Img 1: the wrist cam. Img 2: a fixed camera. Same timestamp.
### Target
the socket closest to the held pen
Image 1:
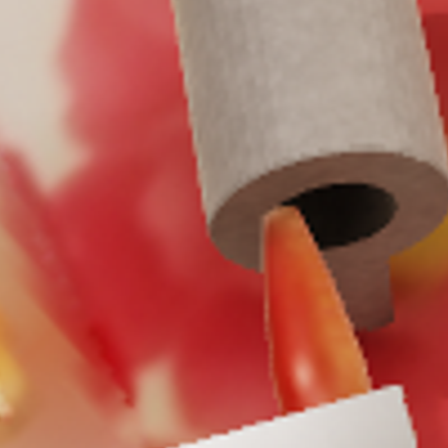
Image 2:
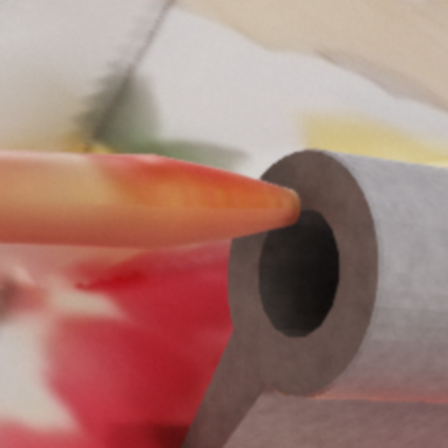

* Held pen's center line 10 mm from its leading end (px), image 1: [300, 293]
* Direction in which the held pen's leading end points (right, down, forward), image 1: [-0.22, -0.94, 0.27]
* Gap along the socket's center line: 1 mm
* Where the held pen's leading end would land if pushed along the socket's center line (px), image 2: [297, 208]
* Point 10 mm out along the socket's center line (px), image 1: [345, 293]
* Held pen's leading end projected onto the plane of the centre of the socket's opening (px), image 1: [279, 207]
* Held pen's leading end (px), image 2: [289, 207]
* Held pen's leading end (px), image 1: [281, 216]
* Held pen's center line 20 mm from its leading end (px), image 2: [148, 202]
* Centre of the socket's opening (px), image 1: [332, 217]
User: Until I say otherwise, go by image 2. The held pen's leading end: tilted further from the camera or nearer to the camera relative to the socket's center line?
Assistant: Further
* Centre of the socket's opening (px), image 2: [297, 271]
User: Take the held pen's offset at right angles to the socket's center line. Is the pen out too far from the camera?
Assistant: Yes
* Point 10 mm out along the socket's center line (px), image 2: [228, 265]
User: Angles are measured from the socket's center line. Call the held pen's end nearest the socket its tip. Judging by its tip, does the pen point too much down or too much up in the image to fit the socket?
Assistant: up
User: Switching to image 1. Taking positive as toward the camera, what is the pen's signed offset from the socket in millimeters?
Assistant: +5 mm
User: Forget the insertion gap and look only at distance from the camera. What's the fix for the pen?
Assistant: Move it away from the camera.
